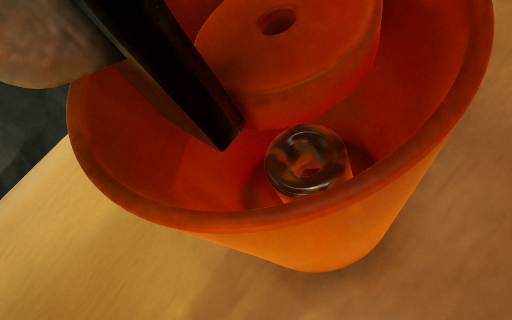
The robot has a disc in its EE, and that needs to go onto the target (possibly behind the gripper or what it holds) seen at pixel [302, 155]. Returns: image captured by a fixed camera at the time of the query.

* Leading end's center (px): (285, 58)
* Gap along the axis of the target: 42.4 mm
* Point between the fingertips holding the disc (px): (271, 48)
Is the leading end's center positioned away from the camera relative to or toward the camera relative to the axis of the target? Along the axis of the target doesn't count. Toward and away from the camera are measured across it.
Toward
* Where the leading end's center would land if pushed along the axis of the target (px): (316, 156)
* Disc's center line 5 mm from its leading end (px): (278, 40)
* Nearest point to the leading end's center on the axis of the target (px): (265, 60)
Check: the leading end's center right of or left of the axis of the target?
Right
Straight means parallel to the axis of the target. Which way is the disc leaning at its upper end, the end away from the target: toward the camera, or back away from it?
Back away from it
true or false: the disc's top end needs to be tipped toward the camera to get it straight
true
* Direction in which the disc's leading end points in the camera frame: [0.35, 0.49, 0.80]
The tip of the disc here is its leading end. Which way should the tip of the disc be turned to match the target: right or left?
Left
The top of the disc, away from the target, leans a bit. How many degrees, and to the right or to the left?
3° to the left
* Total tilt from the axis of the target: 3 degrees
